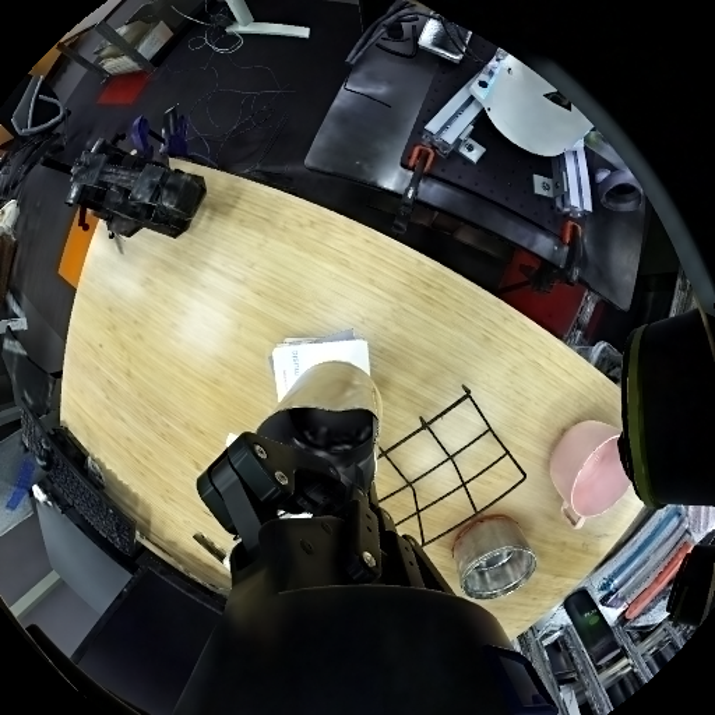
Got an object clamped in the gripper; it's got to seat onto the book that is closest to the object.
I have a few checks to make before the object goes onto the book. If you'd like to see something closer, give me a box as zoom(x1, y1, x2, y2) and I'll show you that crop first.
zoom(180, 300, 430, 550)
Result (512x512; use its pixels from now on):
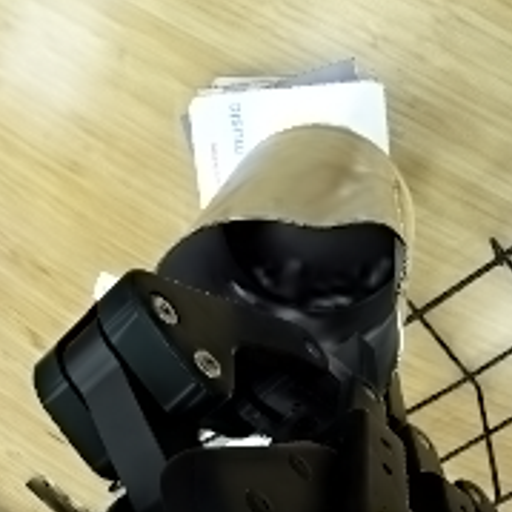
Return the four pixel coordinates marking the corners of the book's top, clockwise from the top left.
[186, 96], [383, 80], [397, 255], [209, 262]
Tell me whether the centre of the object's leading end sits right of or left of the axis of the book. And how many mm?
right, 24.0 mm
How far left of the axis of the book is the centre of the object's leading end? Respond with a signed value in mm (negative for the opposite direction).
-24.0
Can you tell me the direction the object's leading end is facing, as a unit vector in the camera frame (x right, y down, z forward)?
[0.07, -0.17, 0.98]
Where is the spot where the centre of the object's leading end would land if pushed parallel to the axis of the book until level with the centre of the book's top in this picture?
[338, 175]
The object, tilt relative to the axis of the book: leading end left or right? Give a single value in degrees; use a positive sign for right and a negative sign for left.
0
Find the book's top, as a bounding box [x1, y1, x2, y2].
[186, 80, 397, 262]
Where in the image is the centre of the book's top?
[290, 176]
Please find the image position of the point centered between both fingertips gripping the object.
[354, 373]
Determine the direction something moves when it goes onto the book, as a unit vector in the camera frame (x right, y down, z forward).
[0.08, -0.14, 0.99]
